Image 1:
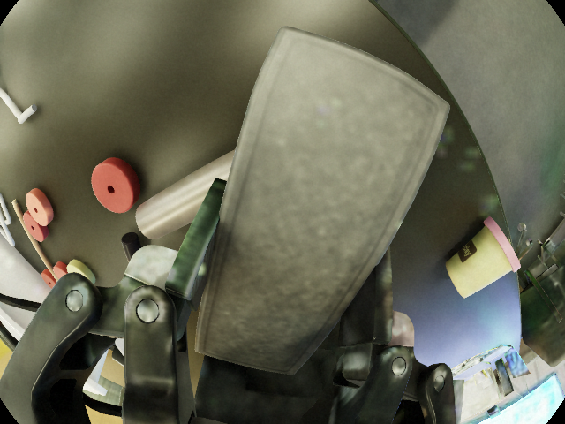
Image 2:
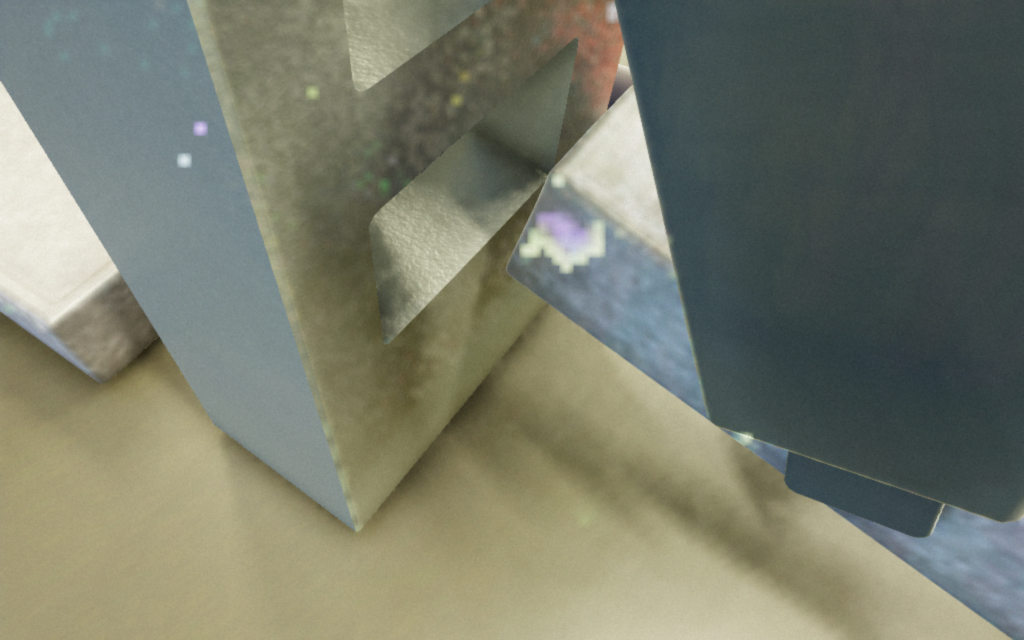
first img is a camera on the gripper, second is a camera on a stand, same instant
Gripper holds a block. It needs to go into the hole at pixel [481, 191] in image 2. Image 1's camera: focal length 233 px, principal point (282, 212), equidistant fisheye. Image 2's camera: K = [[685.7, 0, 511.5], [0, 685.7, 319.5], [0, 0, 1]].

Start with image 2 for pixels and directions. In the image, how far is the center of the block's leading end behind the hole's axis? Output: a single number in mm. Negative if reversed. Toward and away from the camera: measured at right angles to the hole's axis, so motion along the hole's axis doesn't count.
25.9
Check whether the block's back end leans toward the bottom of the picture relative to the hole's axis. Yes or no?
yes
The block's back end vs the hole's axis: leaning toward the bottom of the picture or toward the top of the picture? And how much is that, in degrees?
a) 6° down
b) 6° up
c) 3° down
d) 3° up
a
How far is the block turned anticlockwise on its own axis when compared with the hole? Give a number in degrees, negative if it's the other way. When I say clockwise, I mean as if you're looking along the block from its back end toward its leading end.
-2
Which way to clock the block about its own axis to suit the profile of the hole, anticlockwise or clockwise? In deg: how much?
2° anticlockwise
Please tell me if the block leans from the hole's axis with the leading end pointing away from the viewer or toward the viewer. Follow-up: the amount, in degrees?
7° toward
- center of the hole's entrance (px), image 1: (295, 370)
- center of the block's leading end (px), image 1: (247, 343)
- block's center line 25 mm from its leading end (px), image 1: (260, 315)
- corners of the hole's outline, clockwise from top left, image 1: (251, 336), (335, 350), (339, 398), (244, 390)
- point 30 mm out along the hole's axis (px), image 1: (320, 349)
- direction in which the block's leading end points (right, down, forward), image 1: [-0.33, 0.87, 0.37]
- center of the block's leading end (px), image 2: (588, 152)
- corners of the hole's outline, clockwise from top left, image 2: (367, 219), (580, 31), (553, 173), (383, 350)
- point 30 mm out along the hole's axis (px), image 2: (643, 282)
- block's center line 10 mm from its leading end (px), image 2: (631, 181)
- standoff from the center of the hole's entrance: 5.4 mm
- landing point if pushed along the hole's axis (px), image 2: (564, 139)
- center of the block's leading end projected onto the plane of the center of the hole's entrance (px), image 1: (245, 347)
